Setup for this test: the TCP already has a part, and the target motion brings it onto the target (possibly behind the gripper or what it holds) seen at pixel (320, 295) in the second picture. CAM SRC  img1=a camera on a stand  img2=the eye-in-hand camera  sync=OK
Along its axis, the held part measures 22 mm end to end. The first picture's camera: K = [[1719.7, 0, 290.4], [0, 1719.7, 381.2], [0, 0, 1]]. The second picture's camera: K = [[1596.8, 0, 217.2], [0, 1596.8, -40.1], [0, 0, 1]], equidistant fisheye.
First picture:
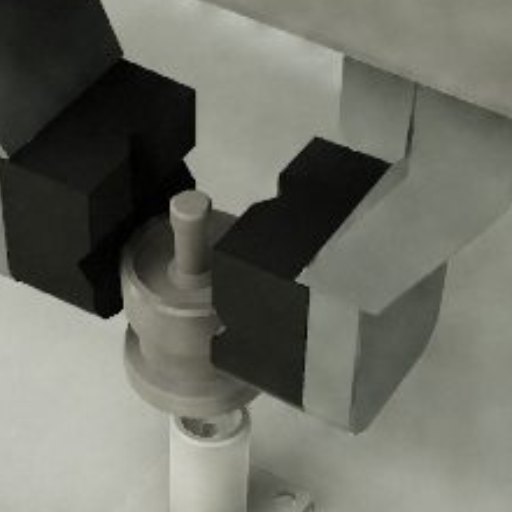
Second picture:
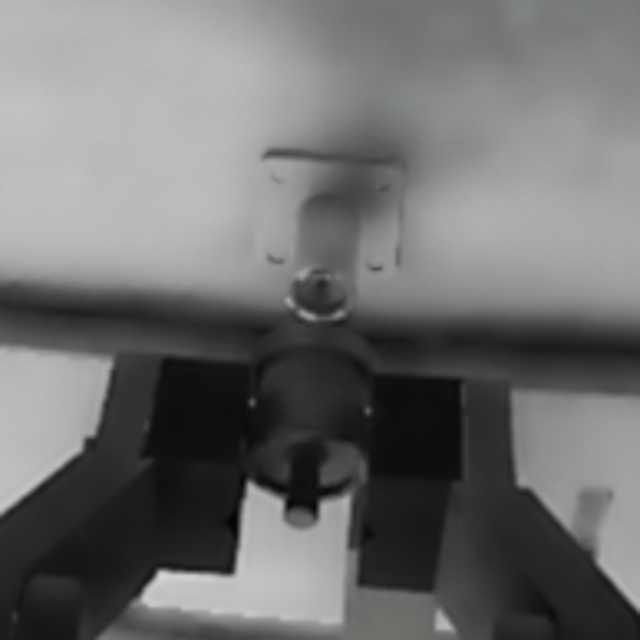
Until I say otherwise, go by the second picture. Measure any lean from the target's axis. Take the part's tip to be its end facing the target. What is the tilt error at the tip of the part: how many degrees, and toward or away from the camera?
7.1° toward the camera
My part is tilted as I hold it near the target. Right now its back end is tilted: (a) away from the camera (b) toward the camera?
a
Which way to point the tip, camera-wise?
Away from the camera.
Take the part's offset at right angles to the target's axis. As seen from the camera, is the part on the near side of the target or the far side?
far
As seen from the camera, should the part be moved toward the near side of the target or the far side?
near
